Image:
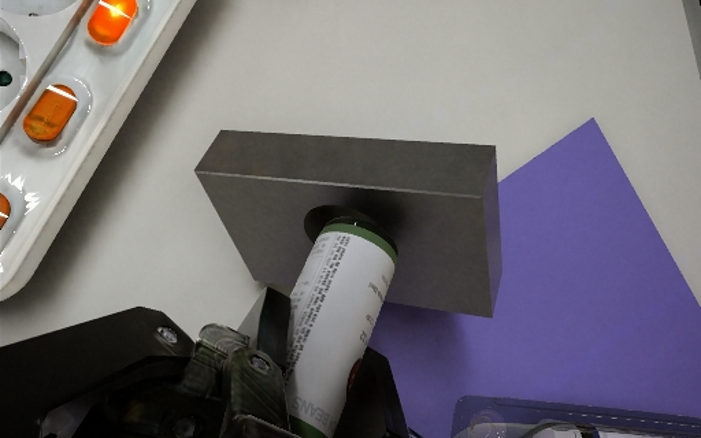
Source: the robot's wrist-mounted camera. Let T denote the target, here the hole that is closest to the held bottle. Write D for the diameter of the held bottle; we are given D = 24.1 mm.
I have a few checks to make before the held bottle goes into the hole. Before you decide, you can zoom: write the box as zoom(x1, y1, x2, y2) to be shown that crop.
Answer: zoom(210, 40, 570, 400)
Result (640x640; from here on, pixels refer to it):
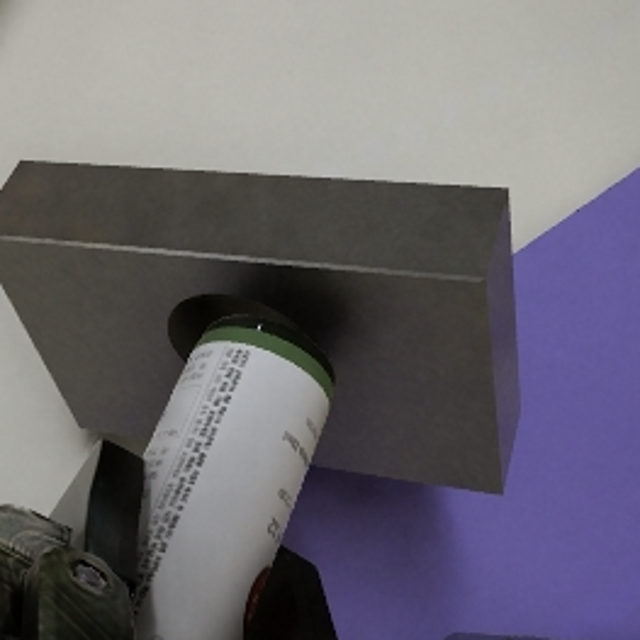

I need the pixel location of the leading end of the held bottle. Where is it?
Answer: (272, 352)

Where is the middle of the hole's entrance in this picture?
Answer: (243, 349)

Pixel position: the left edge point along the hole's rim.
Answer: (167, 318)

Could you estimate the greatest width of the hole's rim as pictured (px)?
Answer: 163 px

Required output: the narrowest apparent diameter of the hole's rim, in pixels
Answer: 93 px

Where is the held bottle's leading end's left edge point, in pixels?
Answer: (208, 325)

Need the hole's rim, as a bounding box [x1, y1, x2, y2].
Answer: [167, 293, 321, 400]

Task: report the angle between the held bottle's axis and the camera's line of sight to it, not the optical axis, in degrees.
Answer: 60°

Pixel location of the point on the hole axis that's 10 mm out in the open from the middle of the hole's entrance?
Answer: (224, 395)

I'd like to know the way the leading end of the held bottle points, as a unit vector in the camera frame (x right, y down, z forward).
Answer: [0.35, -0.79, 0.51]

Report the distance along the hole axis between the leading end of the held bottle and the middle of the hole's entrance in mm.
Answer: 4 mm

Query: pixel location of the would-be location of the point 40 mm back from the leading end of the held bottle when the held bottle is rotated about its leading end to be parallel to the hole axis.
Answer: (187, 565)

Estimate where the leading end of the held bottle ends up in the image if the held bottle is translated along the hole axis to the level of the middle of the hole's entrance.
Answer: (280, 332)

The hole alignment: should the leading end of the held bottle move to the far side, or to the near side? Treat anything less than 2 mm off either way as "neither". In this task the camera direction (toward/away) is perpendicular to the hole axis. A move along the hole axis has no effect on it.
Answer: far side

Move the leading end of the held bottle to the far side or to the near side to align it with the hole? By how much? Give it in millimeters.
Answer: far side, 9 mm

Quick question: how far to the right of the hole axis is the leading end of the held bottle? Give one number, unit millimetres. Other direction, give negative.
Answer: 5

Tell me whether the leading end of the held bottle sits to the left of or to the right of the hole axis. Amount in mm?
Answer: right, 5 mm

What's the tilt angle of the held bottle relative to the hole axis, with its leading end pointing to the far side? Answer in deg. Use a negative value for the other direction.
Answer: -5

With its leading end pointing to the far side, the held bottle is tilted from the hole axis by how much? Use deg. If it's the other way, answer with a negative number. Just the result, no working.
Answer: -5
